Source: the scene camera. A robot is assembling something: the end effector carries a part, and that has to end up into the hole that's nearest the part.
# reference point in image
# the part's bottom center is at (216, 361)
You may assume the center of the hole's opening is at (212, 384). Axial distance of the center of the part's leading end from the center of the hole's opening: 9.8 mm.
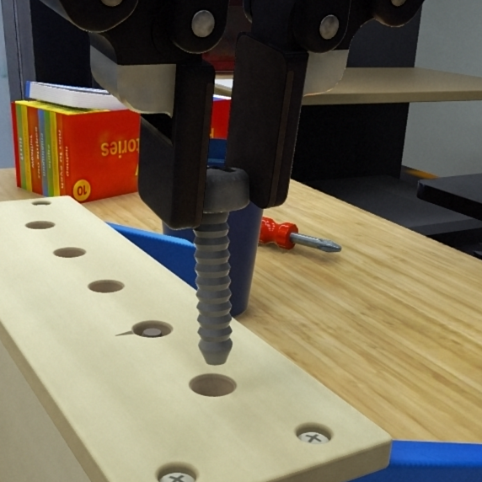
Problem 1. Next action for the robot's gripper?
Tilt the part's rear end 4.0° right and 6.1° to the near side, pivoting on its bottom. Move the part 5 mm to the far side. Then guide it straight in.
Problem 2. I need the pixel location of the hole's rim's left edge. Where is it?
(190, 383)
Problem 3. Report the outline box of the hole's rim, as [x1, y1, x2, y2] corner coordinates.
[190, 373, 234, 395]
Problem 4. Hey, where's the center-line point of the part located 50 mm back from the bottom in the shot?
(208, 170)
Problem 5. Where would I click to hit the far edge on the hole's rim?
(213, 373)
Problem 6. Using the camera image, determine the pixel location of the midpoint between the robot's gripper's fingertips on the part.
(216, 201)
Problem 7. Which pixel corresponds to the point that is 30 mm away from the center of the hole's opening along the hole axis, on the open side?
(216, 282)
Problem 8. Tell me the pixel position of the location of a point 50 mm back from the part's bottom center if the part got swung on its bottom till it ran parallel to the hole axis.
(223, 174)
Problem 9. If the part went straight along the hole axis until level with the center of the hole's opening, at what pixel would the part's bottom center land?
(214, 393)
